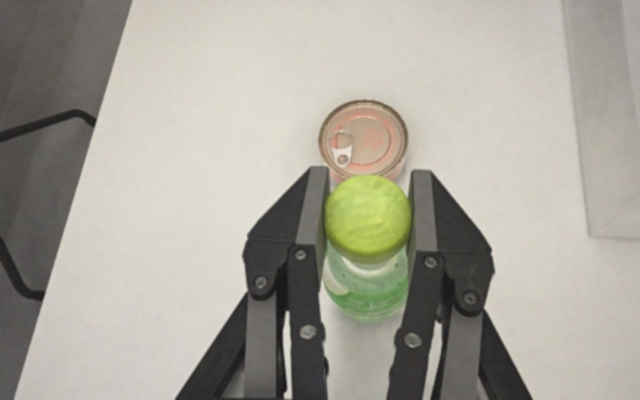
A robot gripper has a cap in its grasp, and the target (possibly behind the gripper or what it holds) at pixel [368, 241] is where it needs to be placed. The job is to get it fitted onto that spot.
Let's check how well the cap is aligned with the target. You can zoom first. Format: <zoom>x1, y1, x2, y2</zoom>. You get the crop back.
<zoom>280, 150, 470, 340</zoom>
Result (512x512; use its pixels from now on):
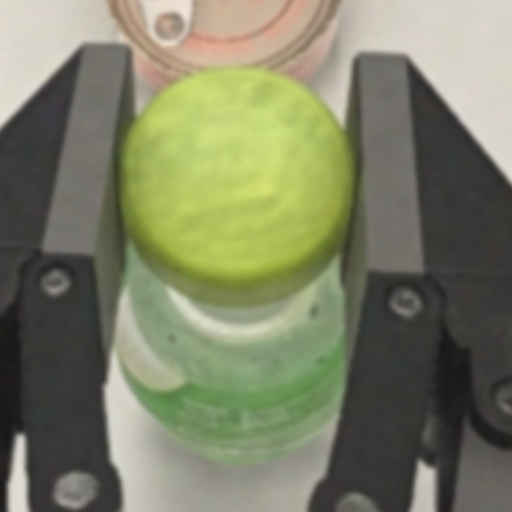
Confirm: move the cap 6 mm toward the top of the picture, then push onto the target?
No. Tilt the cap's back end 5° toward the bottom of the picture, pivoting on its bottom. Then make that move, and push it straight on.
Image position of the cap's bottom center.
(236, 198)
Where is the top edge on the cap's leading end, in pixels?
(232, 94)
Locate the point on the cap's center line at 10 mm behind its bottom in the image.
(235, 171)
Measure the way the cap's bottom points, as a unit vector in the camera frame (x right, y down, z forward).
[0.11, 0.39, 0.91]
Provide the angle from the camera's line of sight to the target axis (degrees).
13
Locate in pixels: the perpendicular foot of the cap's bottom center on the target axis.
(233, 155)
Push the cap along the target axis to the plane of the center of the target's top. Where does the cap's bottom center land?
(241, 278)
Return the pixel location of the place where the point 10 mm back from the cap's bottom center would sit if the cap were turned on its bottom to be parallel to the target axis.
(234, 177)
